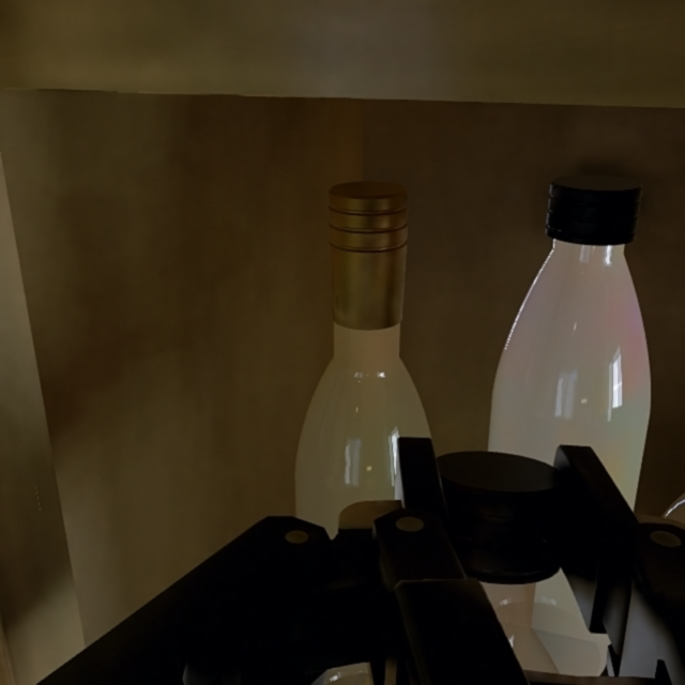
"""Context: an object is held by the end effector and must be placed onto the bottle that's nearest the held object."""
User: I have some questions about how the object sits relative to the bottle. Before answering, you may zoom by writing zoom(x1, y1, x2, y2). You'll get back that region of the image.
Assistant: zoom(380, 435, 630, 685)
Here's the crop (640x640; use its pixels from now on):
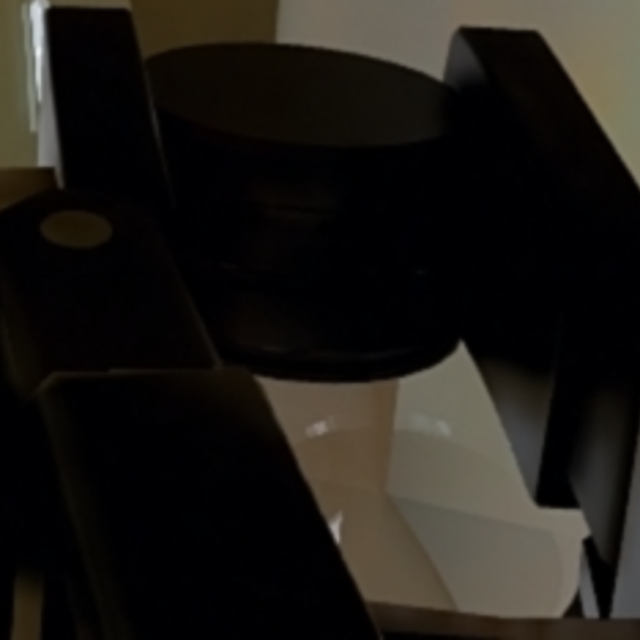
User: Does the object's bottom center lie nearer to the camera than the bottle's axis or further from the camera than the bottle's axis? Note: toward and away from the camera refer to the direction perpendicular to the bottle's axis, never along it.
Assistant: nearer
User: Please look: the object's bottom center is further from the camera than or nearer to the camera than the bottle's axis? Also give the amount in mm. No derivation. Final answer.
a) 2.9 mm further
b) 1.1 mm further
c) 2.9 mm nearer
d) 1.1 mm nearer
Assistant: c
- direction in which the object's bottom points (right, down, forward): [-0.04, 0.99, 0.14]
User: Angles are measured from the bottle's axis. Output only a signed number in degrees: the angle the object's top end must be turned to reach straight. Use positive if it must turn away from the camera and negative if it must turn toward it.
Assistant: -14
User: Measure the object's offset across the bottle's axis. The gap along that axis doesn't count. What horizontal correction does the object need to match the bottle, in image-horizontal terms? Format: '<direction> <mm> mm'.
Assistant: left 2.1 mm
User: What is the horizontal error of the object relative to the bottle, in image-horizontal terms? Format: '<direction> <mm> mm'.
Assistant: right 2.1 mm
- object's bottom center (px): (281, 305)
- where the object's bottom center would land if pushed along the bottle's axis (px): (276, 360)
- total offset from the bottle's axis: 3.6 mm
